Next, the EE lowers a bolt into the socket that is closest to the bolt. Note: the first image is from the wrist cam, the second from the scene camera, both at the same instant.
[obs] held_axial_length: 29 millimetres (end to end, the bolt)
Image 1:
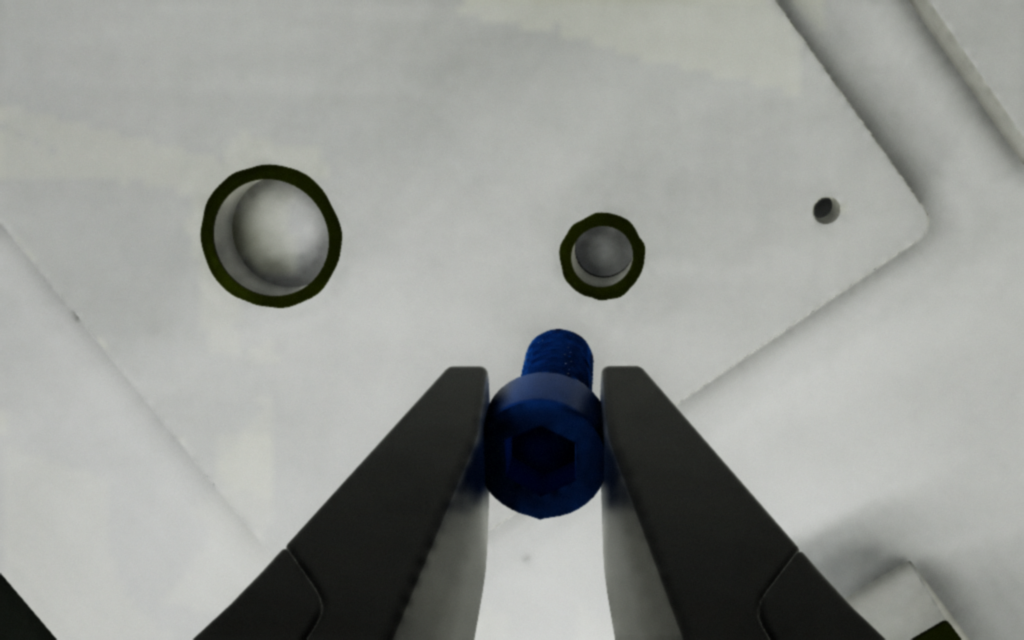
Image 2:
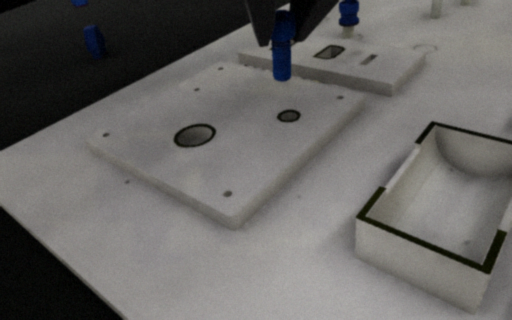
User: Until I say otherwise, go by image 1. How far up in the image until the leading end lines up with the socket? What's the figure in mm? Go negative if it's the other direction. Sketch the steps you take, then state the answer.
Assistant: Leading end at (559, 359), socket at (601, 257)
Gap along the axis ≈ 26.5 mm
Pushed straight in, it lands at (574, 314)
Its miss has a component of 58.0 px down in the image
Scale that way ≈ 6.78 px/mm
Offset = 58.0 / 6.78 = 8.6 mm
=> 8.6
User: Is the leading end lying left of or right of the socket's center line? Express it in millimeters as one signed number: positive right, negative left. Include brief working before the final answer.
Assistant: Leading end at (559, 359), socket at (601, 257)
Gap along the axis ≈ 26.5 mm
Pushed straight in, it lands at (574, 314)
Its miss has a component of 26.9 px left
Scale that way ≈ 6.9 px/mm
Offset = 26.9 / 6.9 = 3.9 mm
=> -3.9
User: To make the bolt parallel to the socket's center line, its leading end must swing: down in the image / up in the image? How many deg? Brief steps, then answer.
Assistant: Leading end at (559, 359)
20 mm back along its center line: (547, 426)
If it were straight, that would be at (544, 406)
The difference has a component of 19.8 px down in the image
At about 9.22 px/mm, that's 19.8 / 9.22 = 2.1 mm
Its tail end leans asin(2.1 / 20) = 6° that way, so its leading end points up in the image
=> down, 6 degrees
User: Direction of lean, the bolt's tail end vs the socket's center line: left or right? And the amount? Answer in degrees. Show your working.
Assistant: Leading end at (559, 359)
20 mm back along its center line: (547, 426)
If it were straight, that would be at (544, 406)
The difference has a component of 3.5 px right
At about 9.6 px/mm, that's 3.5 / 9.6 = 0.4 mm
Its tail end leans asin(0.4 / 20) = 1° that way, so its leading end points left
=> right, 1 degree
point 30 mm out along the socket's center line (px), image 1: (591, 296)
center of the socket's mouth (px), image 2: (288, 115)
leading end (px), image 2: (282, 76)
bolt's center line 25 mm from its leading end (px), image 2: (280, 24)
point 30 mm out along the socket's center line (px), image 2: (284, 61)
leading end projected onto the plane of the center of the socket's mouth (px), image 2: (286, 125)
